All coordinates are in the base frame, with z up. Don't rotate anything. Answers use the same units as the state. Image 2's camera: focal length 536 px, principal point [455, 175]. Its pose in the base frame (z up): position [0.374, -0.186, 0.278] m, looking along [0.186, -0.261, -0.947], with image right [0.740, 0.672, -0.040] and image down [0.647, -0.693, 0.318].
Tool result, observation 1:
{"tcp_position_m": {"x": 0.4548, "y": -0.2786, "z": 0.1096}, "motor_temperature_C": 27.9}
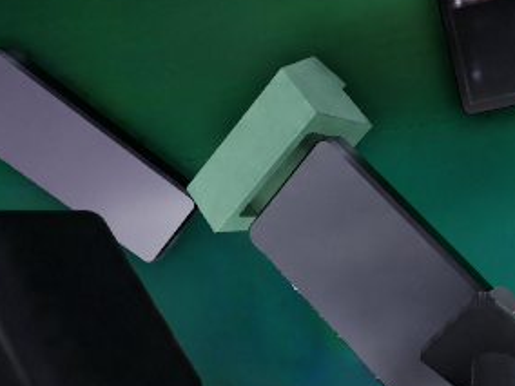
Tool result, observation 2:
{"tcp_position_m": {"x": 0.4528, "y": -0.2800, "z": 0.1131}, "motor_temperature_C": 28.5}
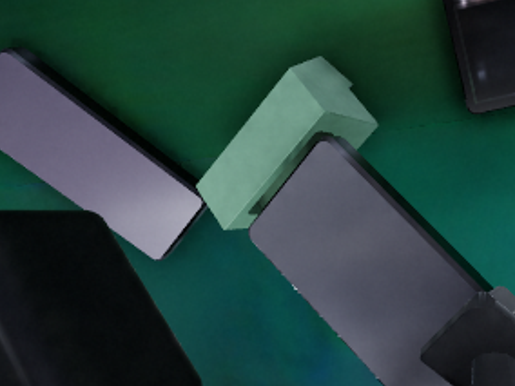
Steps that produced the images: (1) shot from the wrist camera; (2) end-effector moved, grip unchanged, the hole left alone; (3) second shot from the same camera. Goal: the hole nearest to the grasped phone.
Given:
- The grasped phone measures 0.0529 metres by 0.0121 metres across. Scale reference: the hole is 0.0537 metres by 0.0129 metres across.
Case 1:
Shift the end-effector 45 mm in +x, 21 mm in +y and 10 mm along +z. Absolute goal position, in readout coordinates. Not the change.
{"x": 0.4978, "y": -0.2590, "z": 0.1231}
